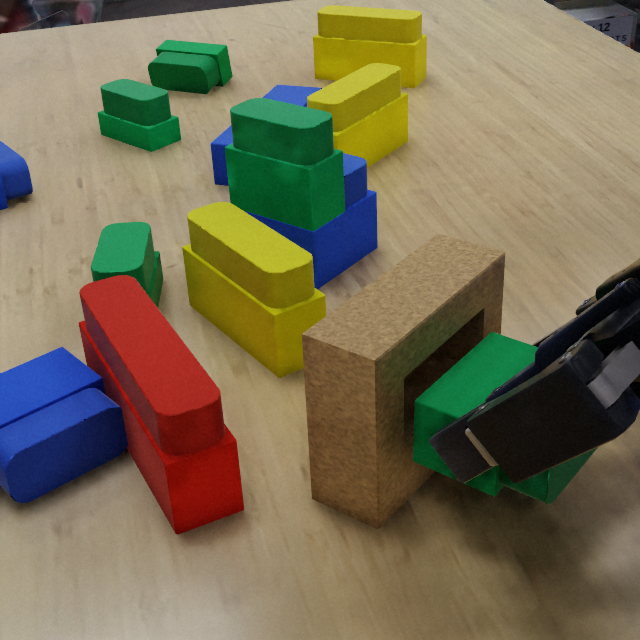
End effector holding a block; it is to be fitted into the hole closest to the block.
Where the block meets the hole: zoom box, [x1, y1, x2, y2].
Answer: [280, 240, 570, 530]
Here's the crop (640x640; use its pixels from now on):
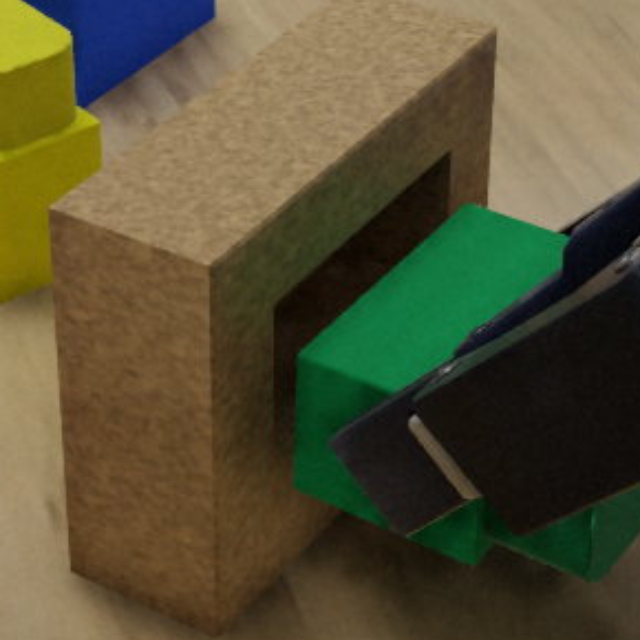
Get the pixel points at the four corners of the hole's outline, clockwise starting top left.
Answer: (273, 304), (451, 148), (444, 286), (273, 451)
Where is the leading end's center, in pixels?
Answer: (383, 341)
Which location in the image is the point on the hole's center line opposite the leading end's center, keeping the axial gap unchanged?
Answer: (389, 303)
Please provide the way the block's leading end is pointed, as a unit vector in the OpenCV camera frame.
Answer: [-0.80, -0.30, 0.52]
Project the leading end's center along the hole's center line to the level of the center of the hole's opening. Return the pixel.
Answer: (359, 332)
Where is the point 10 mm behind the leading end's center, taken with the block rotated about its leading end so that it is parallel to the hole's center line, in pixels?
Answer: (429, 357)
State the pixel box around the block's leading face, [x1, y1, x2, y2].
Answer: [292, 200, 468, 490]
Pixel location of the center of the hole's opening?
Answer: (365, 295)
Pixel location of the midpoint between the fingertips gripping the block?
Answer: (454, 395)
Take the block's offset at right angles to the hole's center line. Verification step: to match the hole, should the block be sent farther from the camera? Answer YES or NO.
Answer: NO
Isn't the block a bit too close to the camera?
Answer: No
